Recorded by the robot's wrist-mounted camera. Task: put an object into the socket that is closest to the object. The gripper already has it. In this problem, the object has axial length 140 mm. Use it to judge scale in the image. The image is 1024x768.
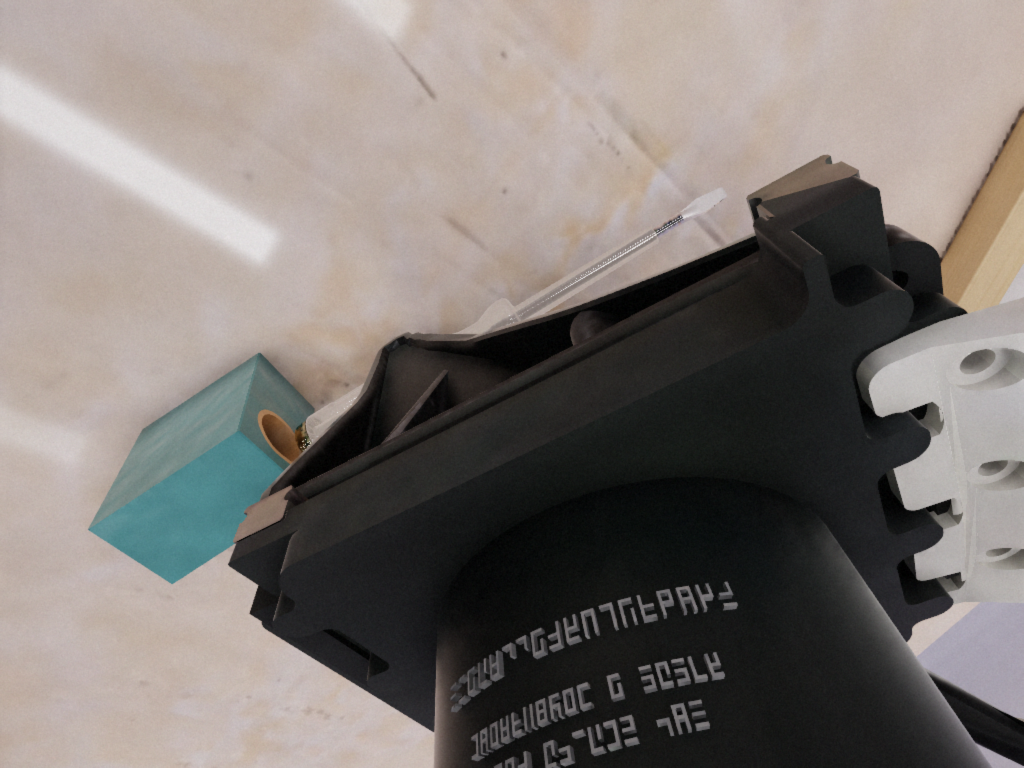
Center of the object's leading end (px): (306, 446)
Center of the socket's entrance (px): (281, 437)
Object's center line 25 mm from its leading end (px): (374, 404)
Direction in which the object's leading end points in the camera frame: [-0.85, 0.50, 0.13]
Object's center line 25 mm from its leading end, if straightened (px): (375, 401)
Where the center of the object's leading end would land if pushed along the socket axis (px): (299, 450)
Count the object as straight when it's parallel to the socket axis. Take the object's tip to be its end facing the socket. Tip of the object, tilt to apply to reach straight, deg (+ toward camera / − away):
6°
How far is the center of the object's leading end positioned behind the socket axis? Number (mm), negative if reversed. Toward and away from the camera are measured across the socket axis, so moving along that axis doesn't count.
5
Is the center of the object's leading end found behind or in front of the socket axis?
Behind
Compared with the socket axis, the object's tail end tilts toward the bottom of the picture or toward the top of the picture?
Down
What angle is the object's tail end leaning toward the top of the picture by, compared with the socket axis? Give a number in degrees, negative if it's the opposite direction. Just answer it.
-2
